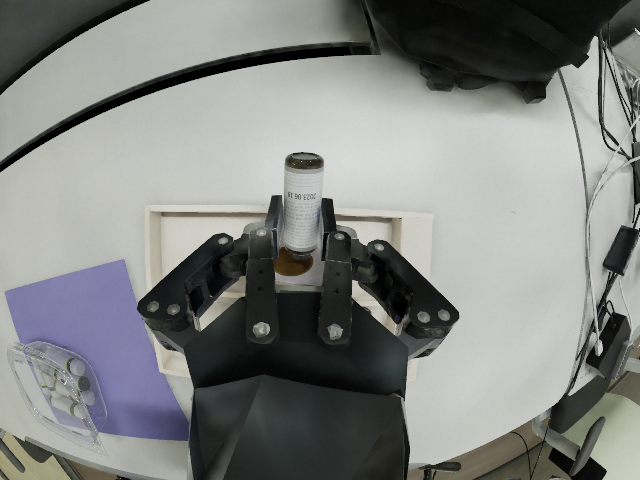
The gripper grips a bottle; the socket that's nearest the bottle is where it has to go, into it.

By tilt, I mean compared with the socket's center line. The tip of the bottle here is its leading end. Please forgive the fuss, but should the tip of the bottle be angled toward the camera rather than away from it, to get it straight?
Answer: No
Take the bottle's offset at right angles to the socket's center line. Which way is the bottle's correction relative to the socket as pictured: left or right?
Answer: Left
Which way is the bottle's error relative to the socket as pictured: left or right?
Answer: Right
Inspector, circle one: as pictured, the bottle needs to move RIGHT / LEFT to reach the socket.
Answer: Left
